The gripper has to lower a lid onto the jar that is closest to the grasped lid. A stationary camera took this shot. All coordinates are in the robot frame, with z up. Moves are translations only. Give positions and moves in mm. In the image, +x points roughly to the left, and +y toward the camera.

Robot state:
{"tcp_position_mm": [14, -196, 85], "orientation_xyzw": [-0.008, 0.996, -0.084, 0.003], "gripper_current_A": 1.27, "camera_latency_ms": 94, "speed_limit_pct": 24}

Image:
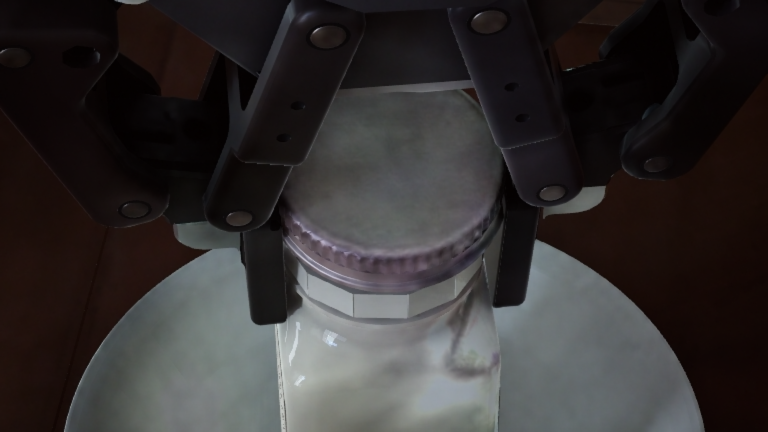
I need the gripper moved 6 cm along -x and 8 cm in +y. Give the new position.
[-46, -116, 85]
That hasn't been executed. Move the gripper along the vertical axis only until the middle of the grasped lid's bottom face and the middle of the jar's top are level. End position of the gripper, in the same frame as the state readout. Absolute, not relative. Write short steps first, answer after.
Now at [14, -196, 85]
Move by [0, 0, -10]
x: 14 + 0 = 14
y: -196 + 0 = -196
z: 85 - 10 = 75
=> [14, -196, 75]
